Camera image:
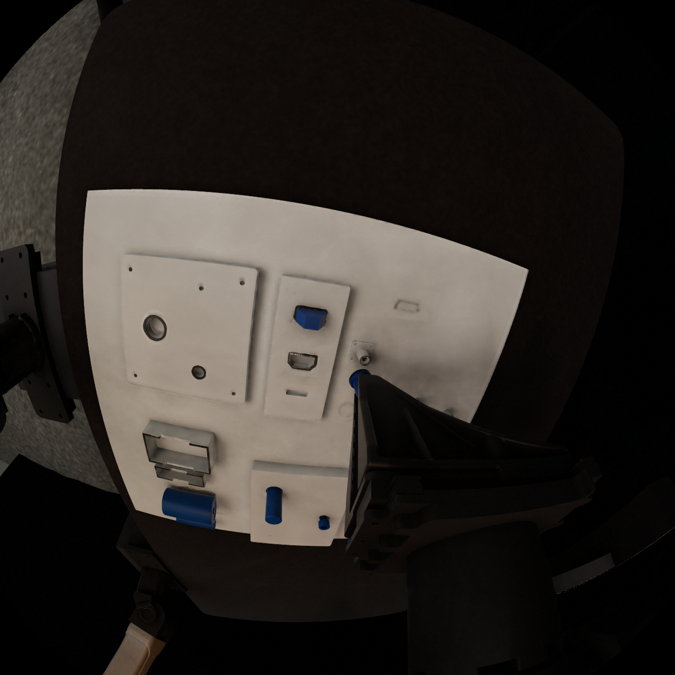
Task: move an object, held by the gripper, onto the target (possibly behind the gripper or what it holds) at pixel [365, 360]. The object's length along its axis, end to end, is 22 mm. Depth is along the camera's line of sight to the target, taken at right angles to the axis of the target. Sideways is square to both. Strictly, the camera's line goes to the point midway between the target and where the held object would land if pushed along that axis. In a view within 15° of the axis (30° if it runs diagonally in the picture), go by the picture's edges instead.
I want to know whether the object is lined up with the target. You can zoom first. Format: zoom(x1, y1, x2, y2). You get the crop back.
zoom(300, 300, 400, 400)
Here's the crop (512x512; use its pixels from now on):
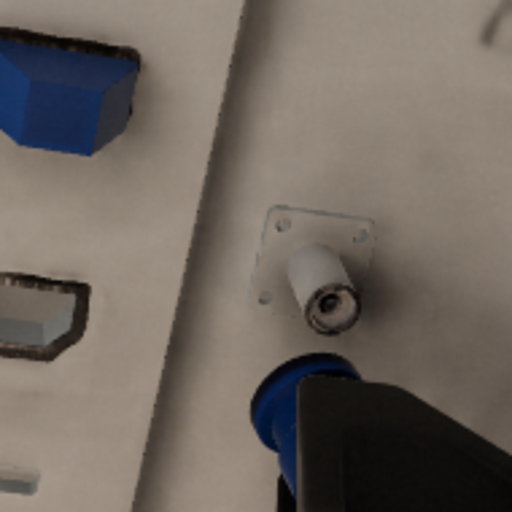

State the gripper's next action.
Swing the object's back end 5.2 degrees to the left and 14.9 degrees nearer to the camera, pivoting on its leading end. Shift the object 8.0 mm to the right and 9.9 mm further from the camera. Then push it straight on.

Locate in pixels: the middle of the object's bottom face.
[303, 396]

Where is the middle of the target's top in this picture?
[333, 311]

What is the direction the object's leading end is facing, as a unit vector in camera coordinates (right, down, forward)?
[-0.30, -0.54, 0.79]

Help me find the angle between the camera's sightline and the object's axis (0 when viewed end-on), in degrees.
46.9

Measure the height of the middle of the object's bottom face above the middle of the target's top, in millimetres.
34.2

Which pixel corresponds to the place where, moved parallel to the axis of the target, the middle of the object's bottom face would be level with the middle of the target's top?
[258, 277]

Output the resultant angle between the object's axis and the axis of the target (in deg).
15.8
